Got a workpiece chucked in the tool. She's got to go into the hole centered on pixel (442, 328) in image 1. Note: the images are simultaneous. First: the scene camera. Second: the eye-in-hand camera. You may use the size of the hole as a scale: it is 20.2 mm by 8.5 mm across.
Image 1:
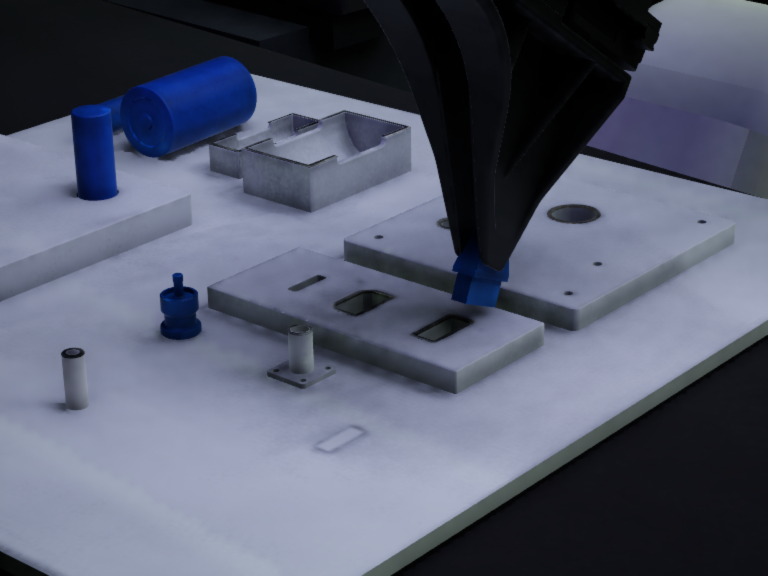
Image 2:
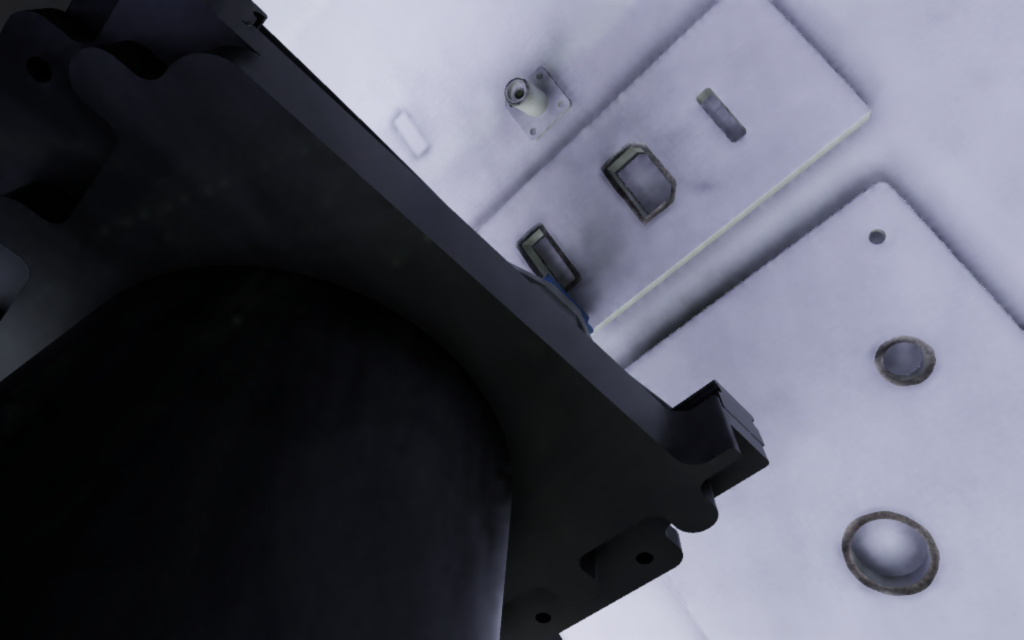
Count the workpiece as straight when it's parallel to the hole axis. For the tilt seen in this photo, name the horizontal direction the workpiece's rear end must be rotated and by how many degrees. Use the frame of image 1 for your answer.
Left, 14°
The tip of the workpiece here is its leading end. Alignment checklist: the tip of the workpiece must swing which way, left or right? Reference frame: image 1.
right
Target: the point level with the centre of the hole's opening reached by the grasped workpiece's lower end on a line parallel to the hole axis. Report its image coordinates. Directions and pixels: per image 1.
(473, 316)
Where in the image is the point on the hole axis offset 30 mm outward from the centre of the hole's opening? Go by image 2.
(503, 257)
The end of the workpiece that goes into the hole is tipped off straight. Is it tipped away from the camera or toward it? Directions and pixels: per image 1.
toward
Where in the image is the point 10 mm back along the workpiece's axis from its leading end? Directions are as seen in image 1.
(480, 275)
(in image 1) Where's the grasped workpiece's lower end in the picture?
(473, 303)
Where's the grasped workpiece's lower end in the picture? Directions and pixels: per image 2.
(561, 302)
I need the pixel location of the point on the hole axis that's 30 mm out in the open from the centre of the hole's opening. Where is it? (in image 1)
(442, 247)
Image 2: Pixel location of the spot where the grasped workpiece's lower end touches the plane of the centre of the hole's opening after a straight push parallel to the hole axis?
(567, 301)
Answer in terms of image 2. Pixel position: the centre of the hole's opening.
(547, 261)
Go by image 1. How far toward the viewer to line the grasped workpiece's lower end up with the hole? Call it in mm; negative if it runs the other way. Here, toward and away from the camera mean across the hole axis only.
9
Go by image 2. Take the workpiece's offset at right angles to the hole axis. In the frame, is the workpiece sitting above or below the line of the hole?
Below
